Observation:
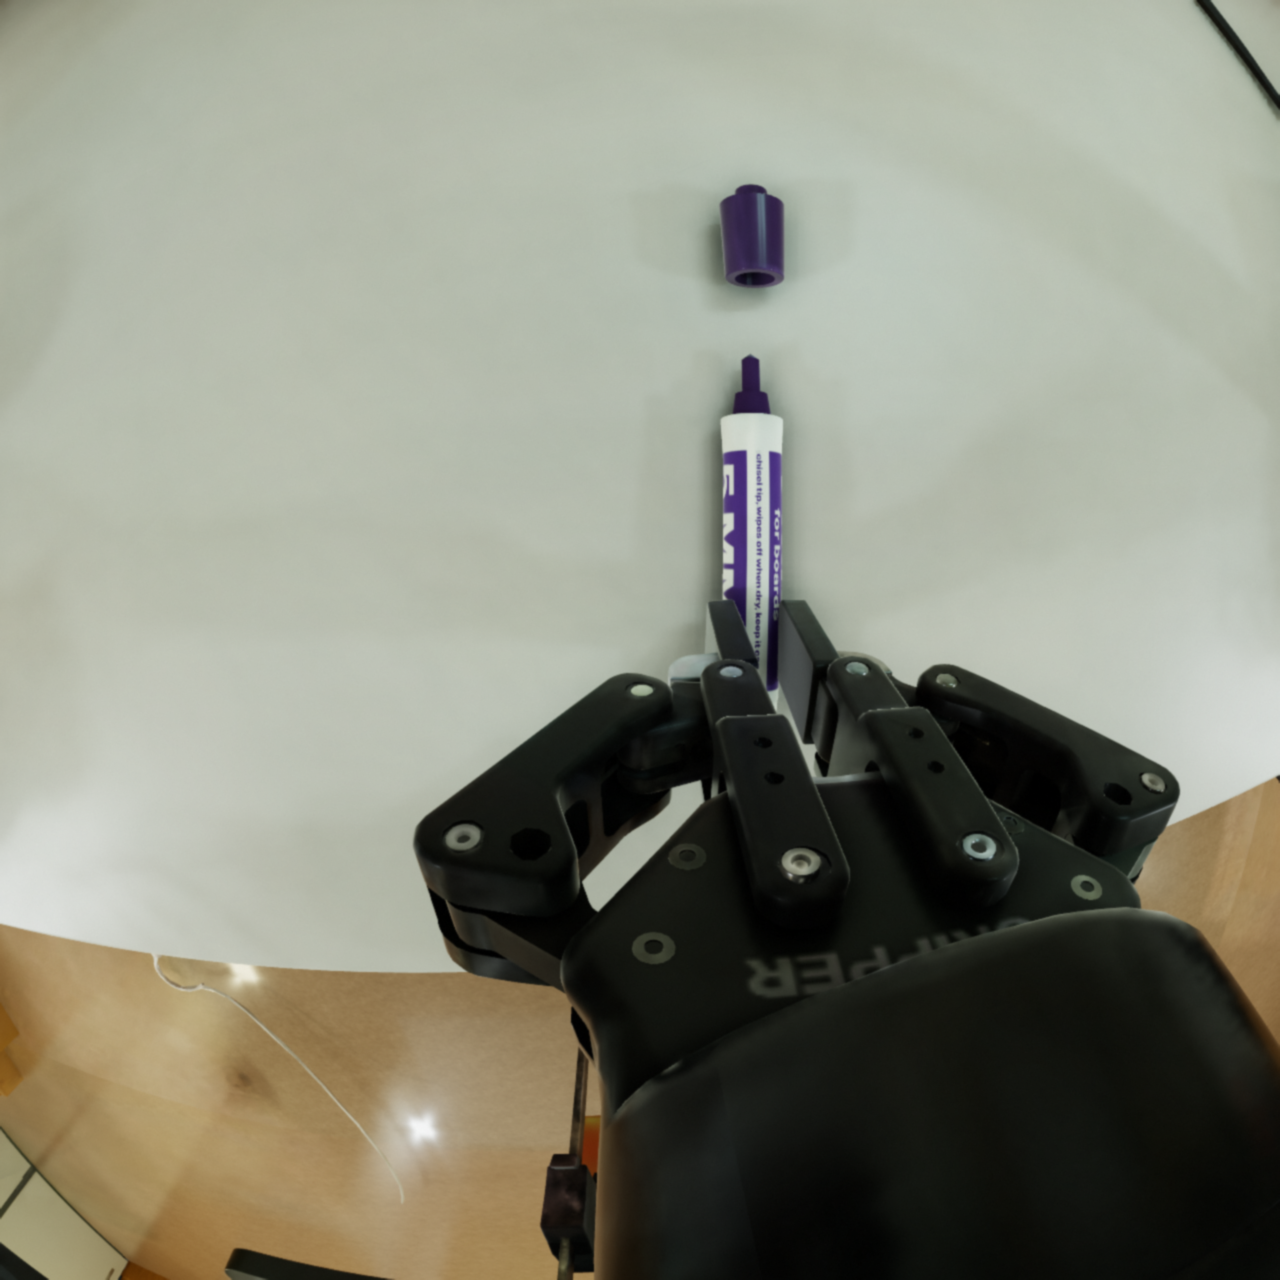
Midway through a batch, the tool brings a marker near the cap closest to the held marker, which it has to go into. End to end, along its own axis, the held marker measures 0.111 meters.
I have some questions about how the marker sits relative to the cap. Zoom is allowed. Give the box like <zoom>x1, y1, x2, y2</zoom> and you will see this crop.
<zoom>640, 230, 860, 450</zoom>
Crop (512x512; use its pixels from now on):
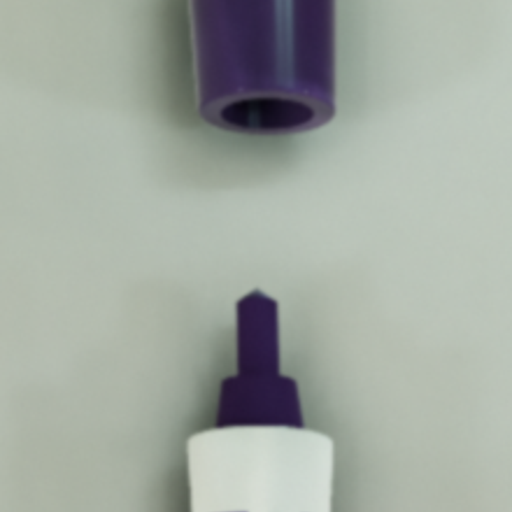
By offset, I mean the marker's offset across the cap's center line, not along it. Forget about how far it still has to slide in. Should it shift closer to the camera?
Yes
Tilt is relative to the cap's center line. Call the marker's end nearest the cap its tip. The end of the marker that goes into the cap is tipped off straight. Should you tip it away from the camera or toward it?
toward
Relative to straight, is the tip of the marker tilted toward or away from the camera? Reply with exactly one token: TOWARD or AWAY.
AWAY
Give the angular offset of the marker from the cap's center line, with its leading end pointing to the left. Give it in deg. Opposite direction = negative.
+0.6
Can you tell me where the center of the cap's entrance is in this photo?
(267, 114)
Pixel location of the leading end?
(256, 288)
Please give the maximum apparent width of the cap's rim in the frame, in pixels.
94 px
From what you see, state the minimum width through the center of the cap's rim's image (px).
31 px
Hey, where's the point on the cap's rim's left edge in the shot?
(220, 114)
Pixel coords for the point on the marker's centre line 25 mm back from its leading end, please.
(260, 488)
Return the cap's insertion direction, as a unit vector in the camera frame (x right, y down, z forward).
[0.00, -0.98, -0.21]
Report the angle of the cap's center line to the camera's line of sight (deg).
69.7 degrees
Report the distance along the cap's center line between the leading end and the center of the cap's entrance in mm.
21.9 mm
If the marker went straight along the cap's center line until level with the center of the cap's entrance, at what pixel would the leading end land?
(252, 120)
